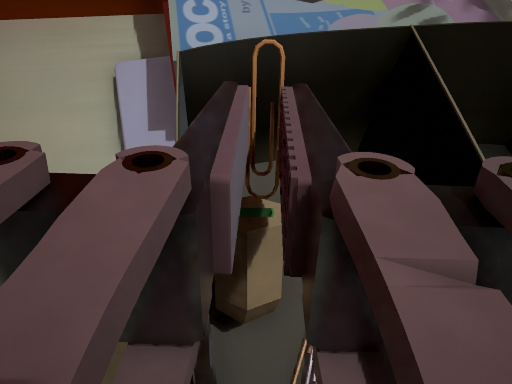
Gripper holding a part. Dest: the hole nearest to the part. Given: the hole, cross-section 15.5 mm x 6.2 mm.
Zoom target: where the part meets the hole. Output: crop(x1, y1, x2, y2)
crop(200, 90, 380, 270)
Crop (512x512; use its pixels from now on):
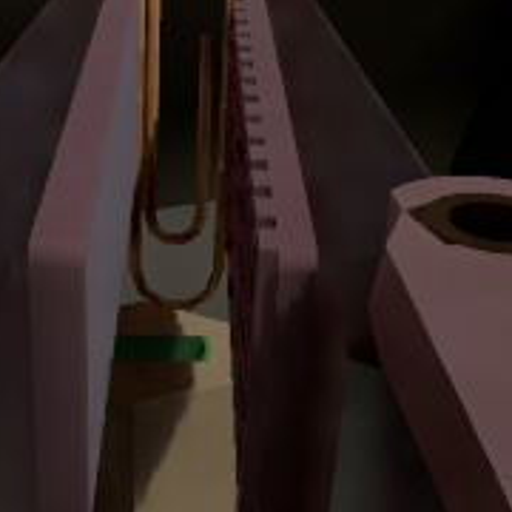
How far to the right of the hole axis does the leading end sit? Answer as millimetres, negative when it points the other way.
4.1
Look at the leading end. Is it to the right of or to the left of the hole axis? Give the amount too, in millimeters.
right, 4.1 mm
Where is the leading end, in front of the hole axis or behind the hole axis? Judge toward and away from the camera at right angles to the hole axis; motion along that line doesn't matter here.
in front
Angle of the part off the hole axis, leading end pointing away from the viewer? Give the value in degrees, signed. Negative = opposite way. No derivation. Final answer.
0.0
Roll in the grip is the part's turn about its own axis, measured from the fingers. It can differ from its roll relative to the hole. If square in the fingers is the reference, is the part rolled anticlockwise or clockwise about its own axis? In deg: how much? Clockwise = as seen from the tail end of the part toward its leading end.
clockwise, 0.3 degrees
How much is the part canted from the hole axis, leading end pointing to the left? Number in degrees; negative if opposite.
0.7
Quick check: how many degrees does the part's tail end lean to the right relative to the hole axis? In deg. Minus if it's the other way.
0.7
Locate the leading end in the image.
[175, 309]
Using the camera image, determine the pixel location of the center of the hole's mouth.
[139, 347]
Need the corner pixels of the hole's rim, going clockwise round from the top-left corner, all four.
[75, 334], [205, 336], [206, 360], [70, 358]
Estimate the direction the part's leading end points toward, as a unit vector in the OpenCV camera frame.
[-0.02, 0.91, 0.41]
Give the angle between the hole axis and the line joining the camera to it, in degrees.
62.8 degrees
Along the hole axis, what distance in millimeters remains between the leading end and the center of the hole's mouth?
6.3 mm
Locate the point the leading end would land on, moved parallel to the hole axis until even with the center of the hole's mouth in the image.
[174, 359]
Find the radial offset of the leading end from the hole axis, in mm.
5.1 mm
